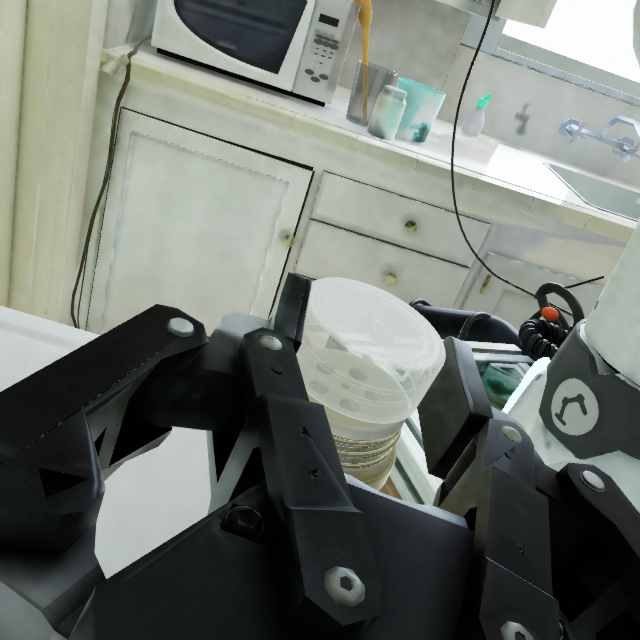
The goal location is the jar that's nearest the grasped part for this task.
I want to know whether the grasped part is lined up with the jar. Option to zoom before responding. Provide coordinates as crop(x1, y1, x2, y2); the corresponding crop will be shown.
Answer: crop(220, 260, 490, 530)
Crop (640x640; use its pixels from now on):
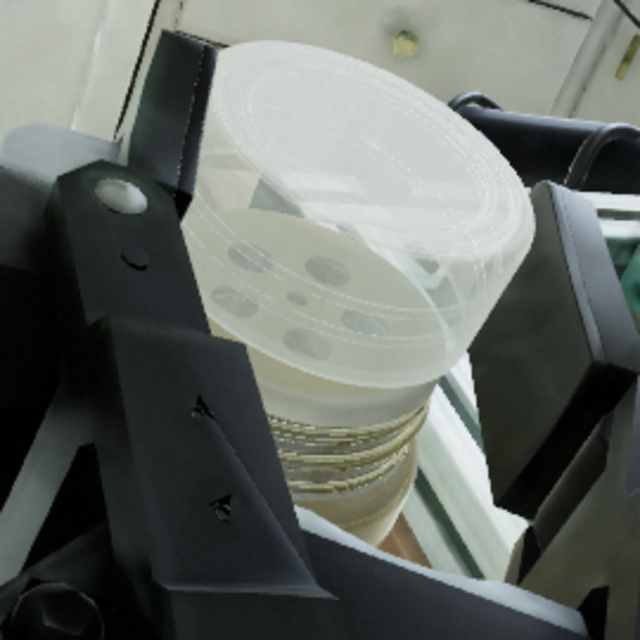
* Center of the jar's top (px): [297, 297]
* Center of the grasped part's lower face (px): [308, 259]
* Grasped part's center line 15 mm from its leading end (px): [360, 163]
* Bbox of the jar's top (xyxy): [144, 204, 448, 406]
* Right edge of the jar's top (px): [449, 356]
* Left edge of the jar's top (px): [148, 238]
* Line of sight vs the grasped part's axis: 59°
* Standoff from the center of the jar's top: 5 mm
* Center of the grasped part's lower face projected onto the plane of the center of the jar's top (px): [296, 288]
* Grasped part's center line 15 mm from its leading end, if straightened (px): [347, 157]
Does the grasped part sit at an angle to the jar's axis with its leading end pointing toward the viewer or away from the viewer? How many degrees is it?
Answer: 0°
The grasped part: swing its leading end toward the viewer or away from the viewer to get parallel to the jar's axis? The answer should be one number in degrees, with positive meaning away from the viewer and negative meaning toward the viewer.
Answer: 0
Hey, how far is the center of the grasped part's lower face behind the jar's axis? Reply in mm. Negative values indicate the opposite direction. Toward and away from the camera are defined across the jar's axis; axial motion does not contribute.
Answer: 2
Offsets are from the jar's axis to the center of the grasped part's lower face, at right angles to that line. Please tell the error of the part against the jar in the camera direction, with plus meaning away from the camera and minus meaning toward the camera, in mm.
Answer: +2 mm
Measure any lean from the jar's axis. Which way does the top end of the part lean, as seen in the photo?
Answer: Right
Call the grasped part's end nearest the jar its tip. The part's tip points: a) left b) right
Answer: a
